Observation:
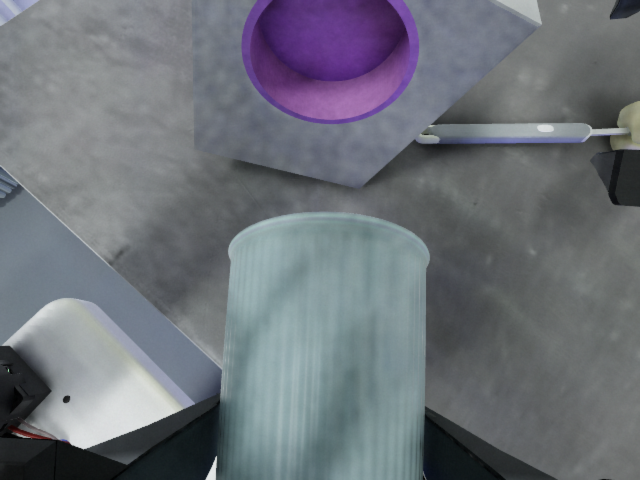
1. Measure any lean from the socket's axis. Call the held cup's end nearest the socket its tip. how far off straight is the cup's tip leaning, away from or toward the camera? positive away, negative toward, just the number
+8.2°
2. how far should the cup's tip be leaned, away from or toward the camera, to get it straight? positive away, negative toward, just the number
-8.2°
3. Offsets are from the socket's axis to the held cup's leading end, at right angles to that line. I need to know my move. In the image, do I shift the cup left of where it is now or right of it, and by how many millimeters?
Left of it, 4.9 mm
